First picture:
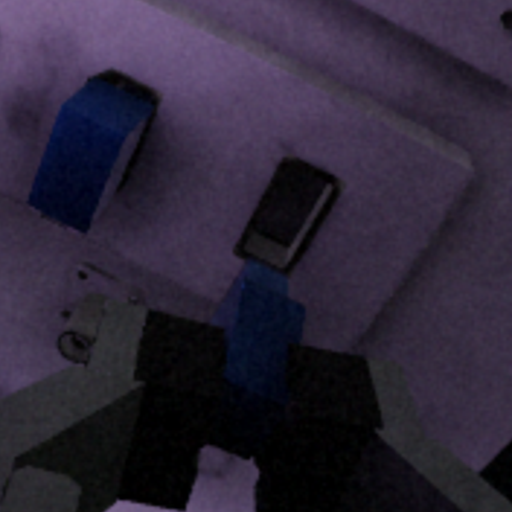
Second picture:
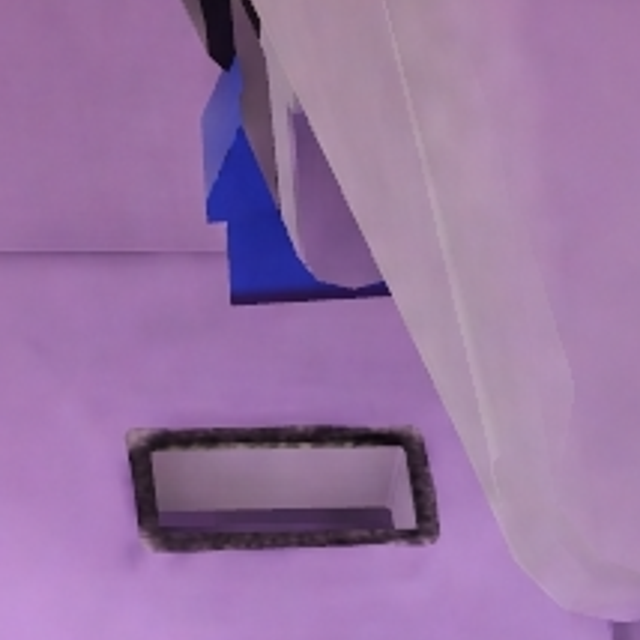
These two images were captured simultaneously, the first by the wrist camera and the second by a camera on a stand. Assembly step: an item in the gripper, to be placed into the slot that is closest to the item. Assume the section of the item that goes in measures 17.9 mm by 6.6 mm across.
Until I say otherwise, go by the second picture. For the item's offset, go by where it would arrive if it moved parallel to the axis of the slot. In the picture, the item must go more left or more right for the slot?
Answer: More left

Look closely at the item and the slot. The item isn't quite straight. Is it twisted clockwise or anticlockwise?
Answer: clockwise

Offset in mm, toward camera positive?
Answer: 3 mm

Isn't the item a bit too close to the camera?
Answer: Yes

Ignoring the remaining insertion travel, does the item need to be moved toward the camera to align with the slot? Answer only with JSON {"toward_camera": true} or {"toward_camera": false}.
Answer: {"toward_camera": false}

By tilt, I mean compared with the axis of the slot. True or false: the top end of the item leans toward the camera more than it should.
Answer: False

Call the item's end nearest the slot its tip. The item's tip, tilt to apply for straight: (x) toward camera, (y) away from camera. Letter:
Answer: y

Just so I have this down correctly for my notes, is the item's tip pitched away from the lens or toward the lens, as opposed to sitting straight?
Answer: Toward

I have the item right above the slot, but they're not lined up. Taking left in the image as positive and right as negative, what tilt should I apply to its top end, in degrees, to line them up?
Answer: -9.6°

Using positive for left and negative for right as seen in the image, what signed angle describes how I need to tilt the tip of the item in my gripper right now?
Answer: 9.6°

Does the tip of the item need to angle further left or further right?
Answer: Further left
